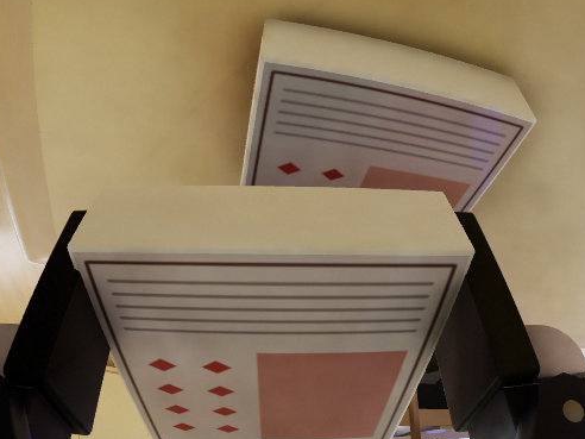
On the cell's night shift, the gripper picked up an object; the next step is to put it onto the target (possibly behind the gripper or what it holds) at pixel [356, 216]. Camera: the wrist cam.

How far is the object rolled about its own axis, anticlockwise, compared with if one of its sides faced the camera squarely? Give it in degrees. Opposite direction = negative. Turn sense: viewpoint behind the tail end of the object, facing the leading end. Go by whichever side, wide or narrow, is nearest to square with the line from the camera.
0.2
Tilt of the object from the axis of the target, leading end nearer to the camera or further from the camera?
Further
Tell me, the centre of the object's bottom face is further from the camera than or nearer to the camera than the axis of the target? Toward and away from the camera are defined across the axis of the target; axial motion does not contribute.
Further
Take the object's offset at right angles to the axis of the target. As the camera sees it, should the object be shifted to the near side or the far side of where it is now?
the near side
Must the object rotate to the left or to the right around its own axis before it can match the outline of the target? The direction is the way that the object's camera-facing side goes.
Right
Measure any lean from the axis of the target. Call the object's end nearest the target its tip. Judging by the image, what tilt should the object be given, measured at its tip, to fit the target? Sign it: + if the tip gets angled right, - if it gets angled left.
3.1°
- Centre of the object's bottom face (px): [270, 342]
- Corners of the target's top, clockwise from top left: [258, 55], [540, 120], [401, 298], [228, 282]
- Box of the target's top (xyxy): [228, 55, 540, 298]
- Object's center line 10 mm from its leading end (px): [270, 375]
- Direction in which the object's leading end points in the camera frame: [-0.03, -0.64, 0.77]
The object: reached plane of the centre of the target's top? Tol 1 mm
No
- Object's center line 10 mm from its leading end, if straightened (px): [269, 381]
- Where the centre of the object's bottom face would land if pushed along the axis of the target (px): [274, 229]
